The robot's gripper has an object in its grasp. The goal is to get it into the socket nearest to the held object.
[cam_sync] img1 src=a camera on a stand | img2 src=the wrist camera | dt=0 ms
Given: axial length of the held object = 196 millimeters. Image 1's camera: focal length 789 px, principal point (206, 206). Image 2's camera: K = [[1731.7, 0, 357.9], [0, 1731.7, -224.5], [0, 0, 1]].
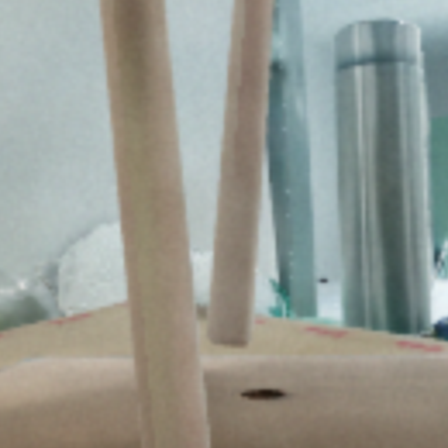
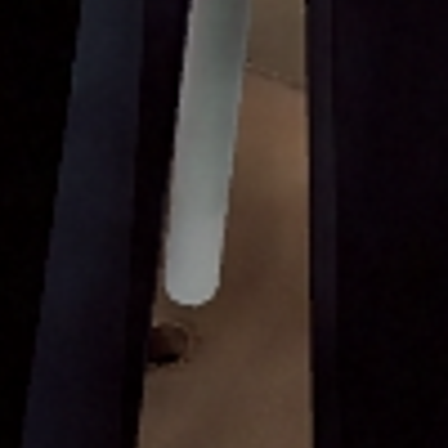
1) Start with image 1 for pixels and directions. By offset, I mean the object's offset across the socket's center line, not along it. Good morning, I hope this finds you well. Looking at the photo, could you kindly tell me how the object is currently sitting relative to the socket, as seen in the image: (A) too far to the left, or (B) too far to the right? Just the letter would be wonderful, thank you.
A
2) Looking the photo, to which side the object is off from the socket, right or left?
Left
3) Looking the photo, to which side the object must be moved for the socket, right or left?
Right
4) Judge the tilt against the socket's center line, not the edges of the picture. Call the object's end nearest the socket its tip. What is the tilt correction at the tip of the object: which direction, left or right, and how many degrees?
Right, 6°
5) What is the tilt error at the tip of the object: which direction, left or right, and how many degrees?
Left, 6°
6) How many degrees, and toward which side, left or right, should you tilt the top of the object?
6 degrees, left
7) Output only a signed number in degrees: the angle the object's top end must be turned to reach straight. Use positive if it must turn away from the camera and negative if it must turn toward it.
-12
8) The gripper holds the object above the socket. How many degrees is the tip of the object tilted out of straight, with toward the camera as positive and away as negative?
+12°
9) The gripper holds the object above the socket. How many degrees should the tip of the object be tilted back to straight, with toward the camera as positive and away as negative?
-12°
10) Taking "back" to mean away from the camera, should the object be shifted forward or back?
forward
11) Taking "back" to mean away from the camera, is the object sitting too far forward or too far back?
too far back
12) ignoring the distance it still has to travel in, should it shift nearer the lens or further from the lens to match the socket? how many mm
nearer the lens, 1.6 mm
